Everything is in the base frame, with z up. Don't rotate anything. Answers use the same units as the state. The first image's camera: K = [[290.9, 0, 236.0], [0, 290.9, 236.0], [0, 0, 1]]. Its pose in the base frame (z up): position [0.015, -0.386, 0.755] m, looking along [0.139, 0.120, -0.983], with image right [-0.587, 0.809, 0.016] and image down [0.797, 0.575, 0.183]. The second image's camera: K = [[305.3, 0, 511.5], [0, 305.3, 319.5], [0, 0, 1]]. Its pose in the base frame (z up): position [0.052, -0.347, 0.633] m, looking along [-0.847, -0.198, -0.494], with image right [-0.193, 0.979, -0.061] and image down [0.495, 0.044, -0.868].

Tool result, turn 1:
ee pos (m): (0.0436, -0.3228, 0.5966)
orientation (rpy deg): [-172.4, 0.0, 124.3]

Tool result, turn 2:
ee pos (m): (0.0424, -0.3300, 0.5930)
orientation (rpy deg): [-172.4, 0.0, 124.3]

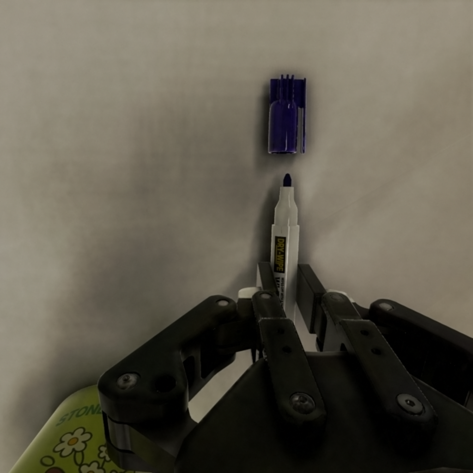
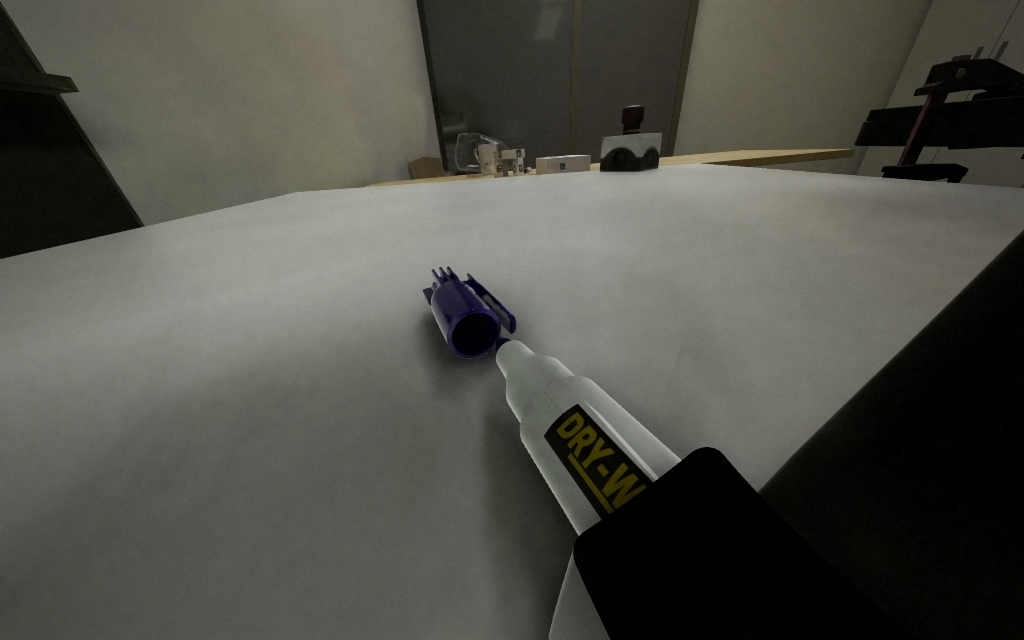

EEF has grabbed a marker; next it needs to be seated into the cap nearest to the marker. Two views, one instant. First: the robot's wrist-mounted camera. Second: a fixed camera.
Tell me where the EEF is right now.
(0.0424, -0.3300, 0.5930)
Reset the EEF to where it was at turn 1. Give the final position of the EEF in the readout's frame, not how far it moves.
(0.0436, -0.3228, 0.5966)
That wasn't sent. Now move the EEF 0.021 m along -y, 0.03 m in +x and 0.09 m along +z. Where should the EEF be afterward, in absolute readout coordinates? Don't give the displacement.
(0.0724, -0.3510, 0.6830)
